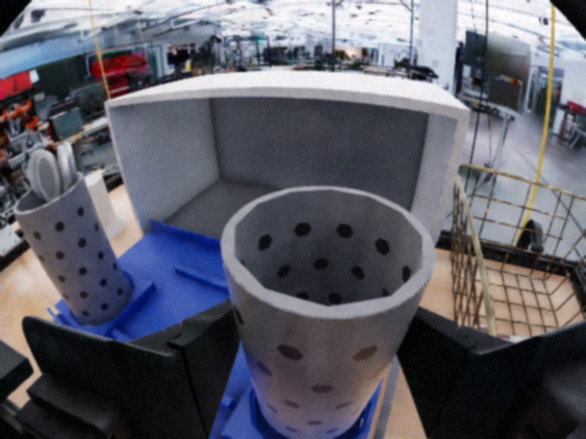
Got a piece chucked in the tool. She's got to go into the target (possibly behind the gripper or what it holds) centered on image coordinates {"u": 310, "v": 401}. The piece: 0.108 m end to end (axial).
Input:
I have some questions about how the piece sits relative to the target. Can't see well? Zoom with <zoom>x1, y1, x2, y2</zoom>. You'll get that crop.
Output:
<zoom>180, 79, 540, 439</zoom>
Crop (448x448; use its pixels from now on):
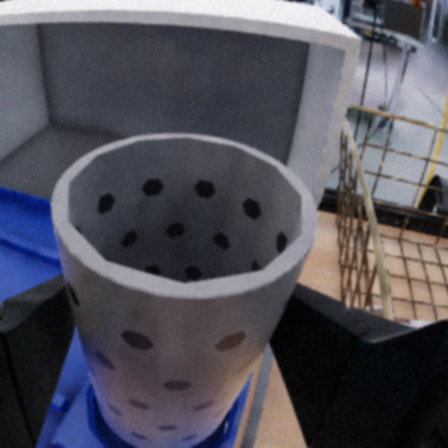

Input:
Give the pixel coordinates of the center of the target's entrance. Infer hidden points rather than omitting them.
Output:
(162, 401)

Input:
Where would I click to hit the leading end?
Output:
(163, 391)

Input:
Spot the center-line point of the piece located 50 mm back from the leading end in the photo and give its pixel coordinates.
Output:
(171, 335)

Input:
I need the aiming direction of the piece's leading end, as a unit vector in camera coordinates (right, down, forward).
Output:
[0.00, 0.85, 0.53]

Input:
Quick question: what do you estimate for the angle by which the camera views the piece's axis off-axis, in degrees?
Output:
22°

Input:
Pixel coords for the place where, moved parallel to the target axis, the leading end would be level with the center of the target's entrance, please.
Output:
(163, 393)

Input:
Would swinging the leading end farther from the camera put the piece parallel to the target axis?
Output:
Yes

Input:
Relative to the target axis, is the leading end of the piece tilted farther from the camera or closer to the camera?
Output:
Closer

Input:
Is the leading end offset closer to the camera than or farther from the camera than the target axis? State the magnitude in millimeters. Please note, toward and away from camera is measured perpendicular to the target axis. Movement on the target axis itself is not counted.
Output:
Farther, 4.2 mm

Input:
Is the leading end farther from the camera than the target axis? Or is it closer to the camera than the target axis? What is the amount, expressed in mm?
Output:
Farther, 4.2 mm

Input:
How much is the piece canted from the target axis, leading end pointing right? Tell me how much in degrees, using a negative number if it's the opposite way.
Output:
0

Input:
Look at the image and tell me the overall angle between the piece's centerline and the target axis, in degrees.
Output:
2°
